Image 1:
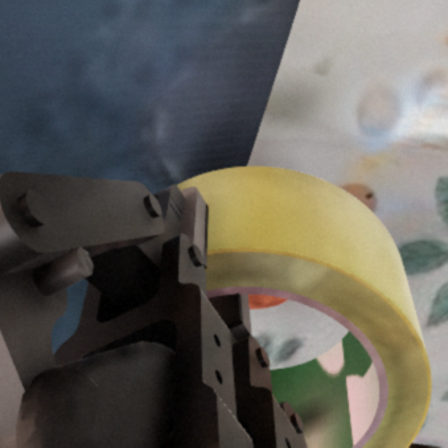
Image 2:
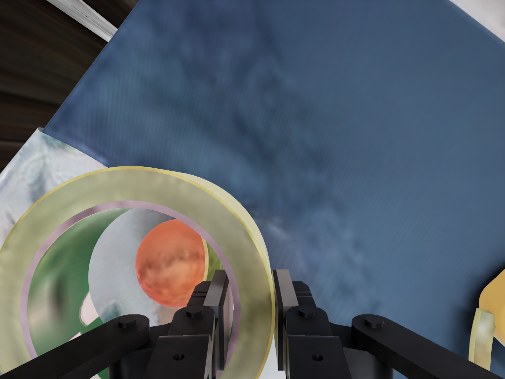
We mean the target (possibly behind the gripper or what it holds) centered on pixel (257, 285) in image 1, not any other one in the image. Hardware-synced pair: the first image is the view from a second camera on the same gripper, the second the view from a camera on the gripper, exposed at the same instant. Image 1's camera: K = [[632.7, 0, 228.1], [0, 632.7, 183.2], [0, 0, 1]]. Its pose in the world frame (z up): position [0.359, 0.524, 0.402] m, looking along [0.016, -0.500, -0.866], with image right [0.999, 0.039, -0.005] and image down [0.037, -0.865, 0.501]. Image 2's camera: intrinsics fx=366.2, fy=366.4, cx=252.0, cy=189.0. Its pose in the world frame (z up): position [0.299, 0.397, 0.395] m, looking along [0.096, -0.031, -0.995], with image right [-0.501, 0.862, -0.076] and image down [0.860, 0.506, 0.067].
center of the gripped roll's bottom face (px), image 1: [258, 293]
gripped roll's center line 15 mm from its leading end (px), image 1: [256, 321]
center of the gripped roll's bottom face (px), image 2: [164, 277]
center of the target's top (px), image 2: [167, 275]
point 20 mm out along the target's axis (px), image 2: [153, 289]
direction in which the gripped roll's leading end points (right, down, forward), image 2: [0.02, -0.01, 1.00]
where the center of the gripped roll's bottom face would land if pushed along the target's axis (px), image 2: [166, 275]
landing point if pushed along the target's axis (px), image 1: [257, 285]
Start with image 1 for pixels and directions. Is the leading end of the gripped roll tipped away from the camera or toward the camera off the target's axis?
away
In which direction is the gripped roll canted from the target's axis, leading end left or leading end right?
right
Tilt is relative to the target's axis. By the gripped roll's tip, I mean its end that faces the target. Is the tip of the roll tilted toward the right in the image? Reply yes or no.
yes
